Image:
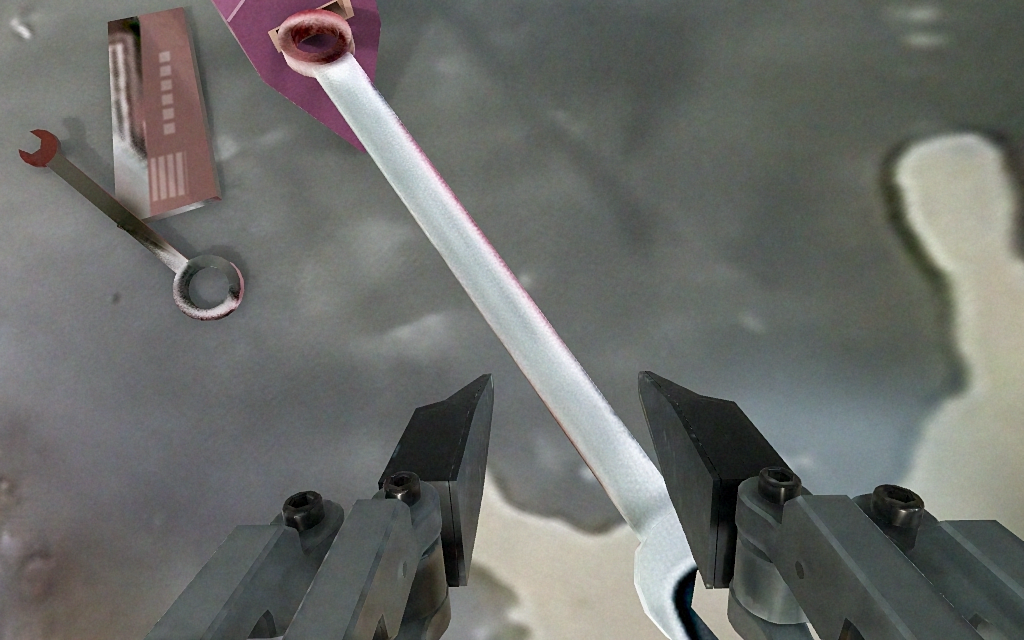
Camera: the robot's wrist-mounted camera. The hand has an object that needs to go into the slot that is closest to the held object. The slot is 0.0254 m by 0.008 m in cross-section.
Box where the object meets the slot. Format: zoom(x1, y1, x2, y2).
zoom(200, 0, 450, 250)
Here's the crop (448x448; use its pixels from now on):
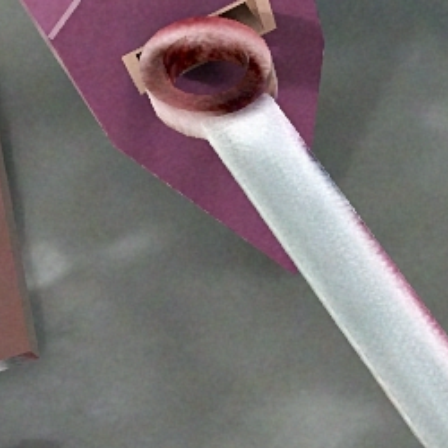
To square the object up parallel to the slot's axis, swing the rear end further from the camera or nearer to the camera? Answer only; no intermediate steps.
further
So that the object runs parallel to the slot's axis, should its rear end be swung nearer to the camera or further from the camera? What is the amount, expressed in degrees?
further, 6°
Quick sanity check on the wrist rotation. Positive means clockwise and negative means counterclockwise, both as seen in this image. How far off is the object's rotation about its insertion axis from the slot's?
5°
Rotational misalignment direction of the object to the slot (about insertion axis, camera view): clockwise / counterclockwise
clockwise
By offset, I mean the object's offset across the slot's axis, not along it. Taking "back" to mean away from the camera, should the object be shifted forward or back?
back
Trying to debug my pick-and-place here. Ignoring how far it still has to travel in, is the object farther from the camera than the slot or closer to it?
Closer
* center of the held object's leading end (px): (180,36)
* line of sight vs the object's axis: 40°
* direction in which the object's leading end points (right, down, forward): [-0.57, -0.79, 0.24]
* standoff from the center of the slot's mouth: 1.6 mm
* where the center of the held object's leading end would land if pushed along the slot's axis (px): (176,30)
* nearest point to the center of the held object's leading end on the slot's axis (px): (206,47)
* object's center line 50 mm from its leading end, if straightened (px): (319,238)
